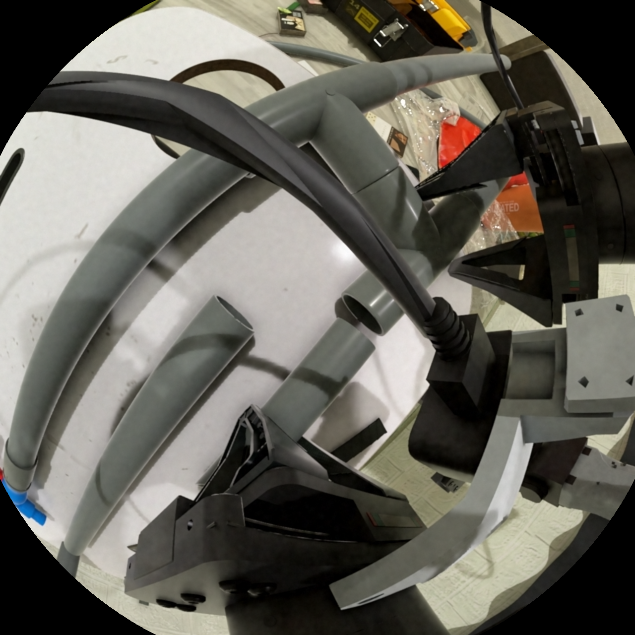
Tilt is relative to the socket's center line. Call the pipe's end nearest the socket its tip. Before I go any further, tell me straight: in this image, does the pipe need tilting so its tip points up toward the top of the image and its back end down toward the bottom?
No
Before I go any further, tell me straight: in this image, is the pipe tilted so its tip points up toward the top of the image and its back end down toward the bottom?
Yes
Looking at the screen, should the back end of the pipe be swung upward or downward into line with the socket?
upward
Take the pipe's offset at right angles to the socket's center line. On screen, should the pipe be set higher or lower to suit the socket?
higher
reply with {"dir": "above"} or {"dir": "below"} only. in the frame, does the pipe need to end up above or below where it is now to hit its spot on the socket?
{"dir": "above"}
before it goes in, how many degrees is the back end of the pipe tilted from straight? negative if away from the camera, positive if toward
-1.8°
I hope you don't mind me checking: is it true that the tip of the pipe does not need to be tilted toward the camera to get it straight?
Yes
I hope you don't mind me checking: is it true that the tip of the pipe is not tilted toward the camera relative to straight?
No
